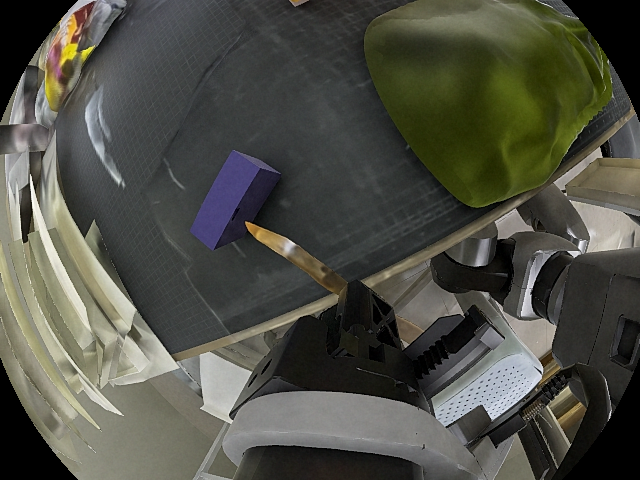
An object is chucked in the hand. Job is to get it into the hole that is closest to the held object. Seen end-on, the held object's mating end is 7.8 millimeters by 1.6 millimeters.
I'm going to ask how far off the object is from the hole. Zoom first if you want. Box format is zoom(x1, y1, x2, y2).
zoom(210, 150, 310, 250)
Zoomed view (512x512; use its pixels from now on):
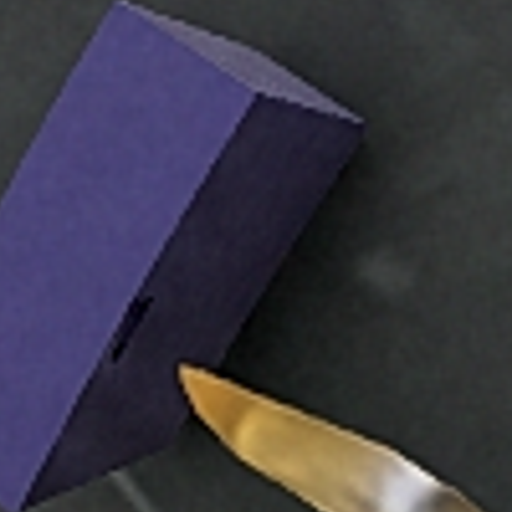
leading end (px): (177, 369)
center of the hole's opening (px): (130, 329)
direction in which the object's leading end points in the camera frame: [-0.81, -0.58, -0.04]
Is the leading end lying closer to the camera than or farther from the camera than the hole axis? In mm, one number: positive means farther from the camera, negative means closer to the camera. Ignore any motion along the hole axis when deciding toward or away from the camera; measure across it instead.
-2
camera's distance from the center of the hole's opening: 15.6 cm
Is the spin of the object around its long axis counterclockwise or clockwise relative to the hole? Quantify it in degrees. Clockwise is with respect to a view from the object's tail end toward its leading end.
Unclear from this view: probably between 26° clockwise and 12° counterclockwise. I'd look again from closer, or from another side.
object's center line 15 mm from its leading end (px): (273, 439)
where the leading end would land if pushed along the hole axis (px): (124, 328)
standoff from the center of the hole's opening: 9 mm
